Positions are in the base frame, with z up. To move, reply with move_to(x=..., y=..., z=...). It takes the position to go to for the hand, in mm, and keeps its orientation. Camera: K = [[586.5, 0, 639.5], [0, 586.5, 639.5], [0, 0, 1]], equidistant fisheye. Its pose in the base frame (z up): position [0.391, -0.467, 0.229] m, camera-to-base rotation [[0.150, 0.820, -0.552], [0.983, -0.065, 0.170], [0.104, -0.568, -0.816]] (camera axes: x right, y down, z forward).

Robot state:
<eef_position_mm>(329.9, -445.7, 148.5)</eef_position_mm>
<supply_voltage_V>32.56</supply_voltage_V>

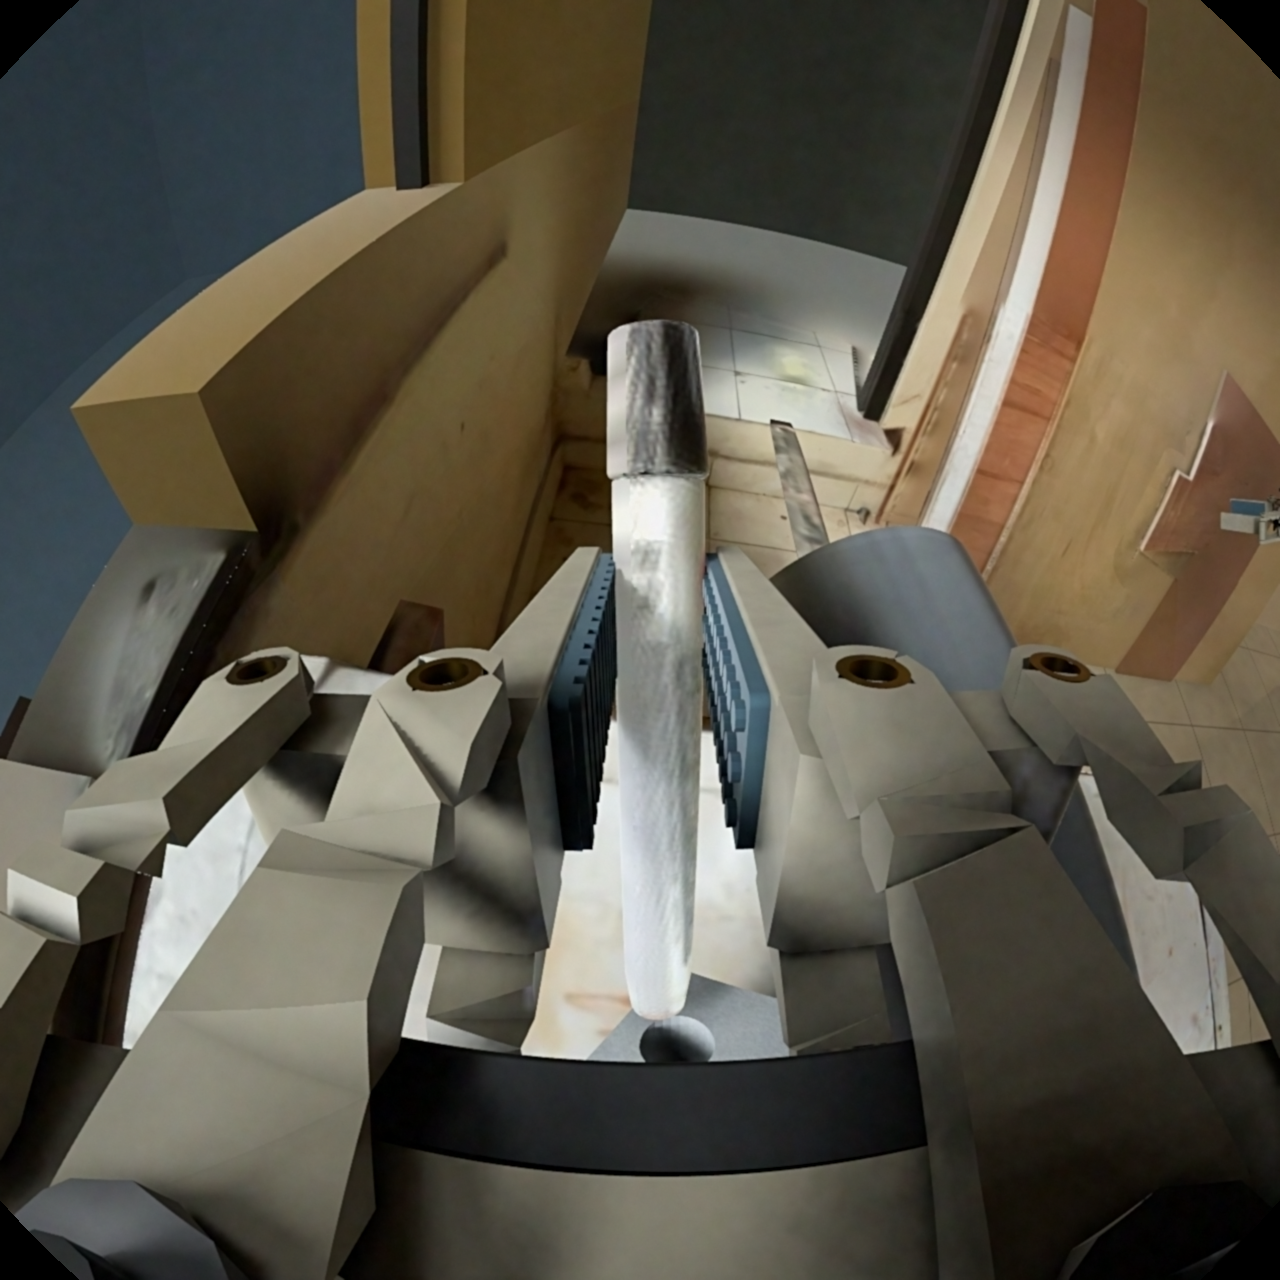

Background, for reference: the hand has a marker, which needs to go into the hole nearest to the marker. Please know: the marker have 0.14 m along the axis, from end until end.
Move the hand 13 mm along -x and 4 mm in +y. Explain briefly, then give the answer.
Now at (329.9, -445.7, 148.5)
Move by (-13.0, 4.0, 0.0)
x: 329.9 - 13.0 = 316.9
y: -445.7 + 4.0 = -441.7
z: 148.5 + 0.0 = 148.5
Answer: move_to(x=316.9, y=-441.7, z=148.5)
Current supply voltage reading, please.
32.56 V
